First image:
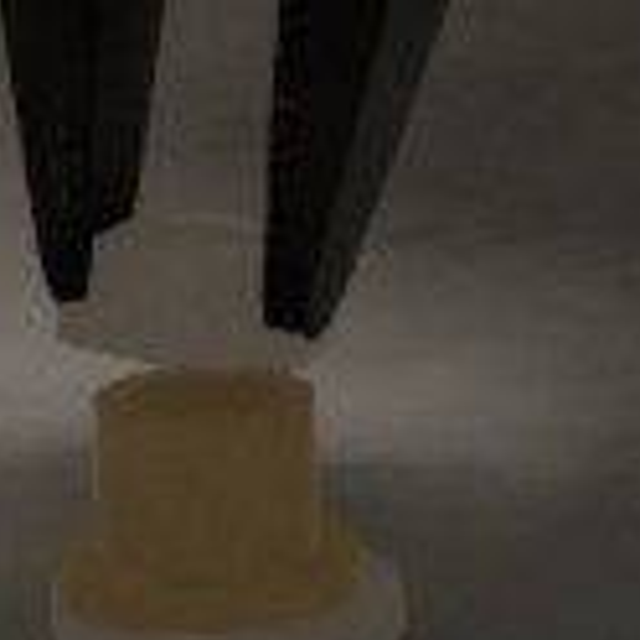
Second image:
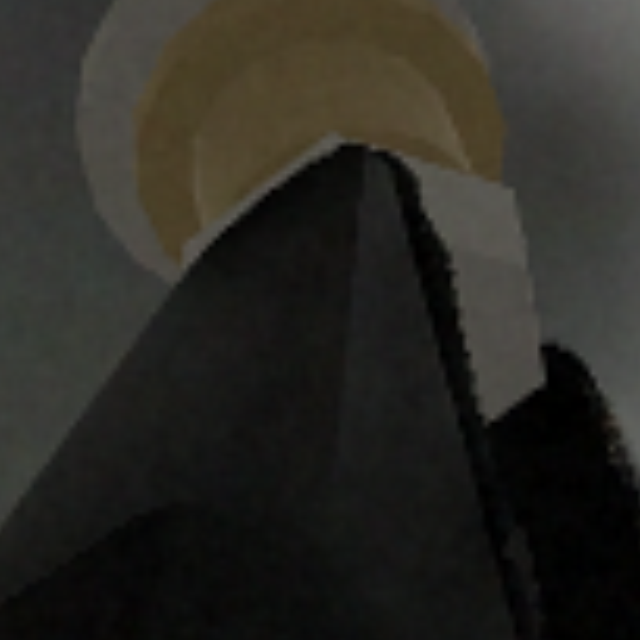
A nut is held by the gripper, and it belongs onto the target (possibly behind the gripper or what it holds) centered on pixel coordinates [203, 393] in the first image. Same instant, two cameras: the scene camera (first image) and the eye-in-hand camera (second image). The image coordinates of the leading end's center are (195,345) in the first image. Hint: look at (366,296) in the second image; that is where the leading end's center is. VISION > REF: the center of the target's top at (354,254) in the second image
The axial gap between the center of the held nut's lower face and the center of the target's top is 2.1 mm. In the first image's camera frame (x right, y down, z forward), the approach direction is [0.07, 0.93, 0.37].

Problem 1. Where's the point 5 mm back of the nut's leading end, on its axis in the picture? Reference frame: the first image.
(204,233)

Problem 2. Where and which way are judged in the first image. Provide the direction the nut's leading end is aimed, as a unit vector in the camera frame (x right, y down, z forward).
[-0.05, 0.96, 0.29]

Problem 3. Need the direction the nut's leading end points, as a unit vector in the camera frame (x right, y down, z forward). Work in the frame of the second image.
[-0.08, -0.57, 0.82]

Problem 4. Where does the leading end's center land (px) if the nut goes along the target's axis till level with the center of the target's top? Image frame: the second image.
(356,264)

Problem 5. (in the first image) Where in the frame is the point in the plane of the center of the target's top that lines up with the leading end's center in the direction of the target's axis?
(197,392)

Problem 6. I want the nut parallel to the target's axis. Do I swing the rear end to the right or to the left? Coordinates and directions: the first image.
Left

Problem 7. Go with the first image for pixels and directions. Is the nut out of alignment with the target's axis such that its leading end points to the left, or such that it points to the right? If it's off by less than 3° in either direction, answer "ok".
Left

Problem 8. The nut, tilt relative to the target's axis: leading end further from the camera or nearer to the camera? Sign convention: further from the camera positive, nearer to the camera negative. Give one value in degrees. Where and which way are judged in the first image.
-6

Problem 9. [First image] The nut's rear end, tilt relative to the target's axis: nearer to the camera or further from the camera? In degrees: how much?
6° further

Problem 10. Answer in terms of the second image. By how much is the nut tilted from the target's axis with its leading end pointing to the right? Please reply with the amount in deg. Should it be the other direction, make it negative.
8
